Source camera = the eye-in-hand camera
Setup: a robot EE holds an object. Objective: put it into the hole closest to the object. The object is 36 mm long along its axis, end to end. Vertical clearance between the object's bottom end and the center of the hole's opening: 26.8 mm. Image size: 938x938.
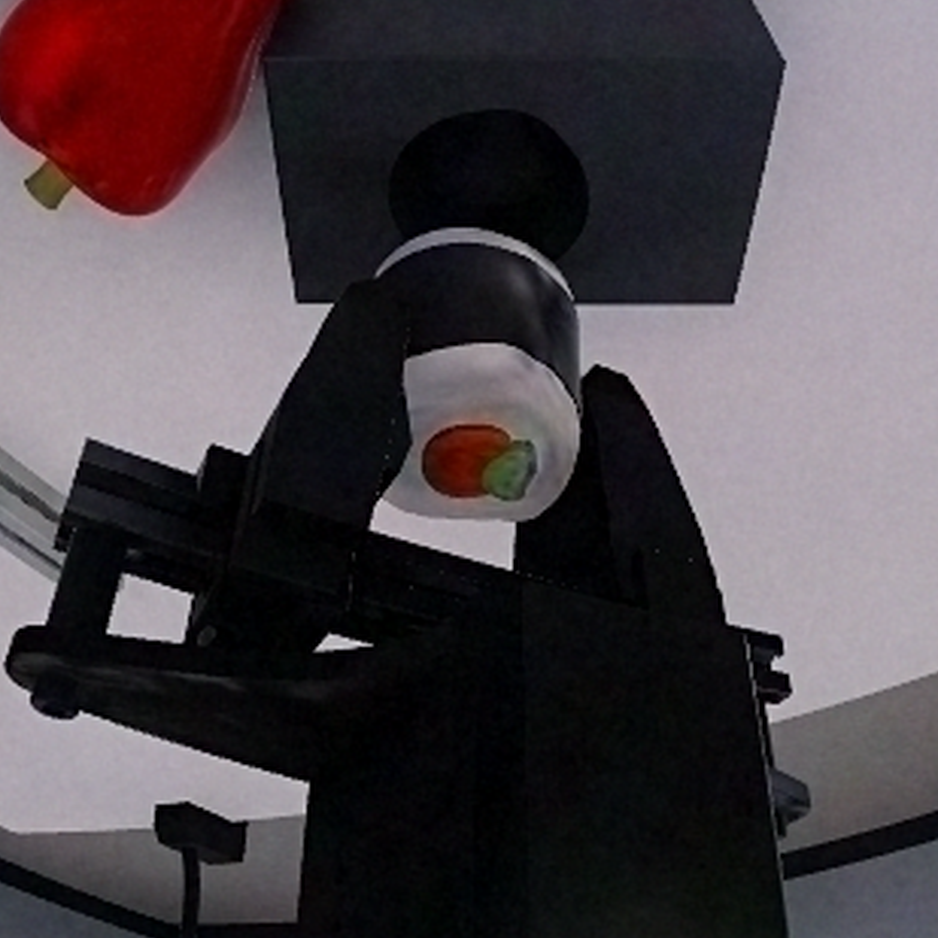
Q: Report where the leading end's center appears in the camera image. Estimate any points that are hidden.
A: (472, 304)

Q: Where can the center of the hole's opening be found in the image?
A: (492, 198)

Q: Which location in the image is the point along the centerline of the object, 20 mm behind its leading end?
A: (471, 396)

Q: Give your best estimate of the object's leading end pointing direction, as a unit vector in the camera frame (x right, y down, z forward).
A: [0.01, -0.65, 0.76]

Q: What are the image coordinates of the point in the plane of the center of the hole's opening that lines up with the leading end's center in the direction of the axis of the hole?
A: (472, 205)

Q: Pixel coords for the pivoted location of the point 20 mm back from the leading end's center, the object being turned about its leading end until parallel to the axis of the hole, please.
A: (472, 396)

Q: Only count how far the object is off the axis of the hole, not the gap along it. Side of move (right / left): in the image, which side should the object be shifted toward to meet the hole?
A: Right

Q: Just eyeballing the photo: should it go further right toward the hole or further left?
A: It should go further right.

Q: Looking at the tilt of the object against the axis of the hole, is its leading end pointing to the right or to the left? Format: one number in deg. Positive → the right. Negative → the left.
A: 0

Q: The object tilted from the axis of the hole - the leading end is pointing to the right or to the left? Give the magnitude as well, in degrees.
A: 0°

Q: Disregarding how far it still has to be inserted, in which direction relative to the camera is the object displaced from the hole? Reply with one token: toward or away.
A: away

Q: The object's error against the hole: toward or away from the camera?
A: Away
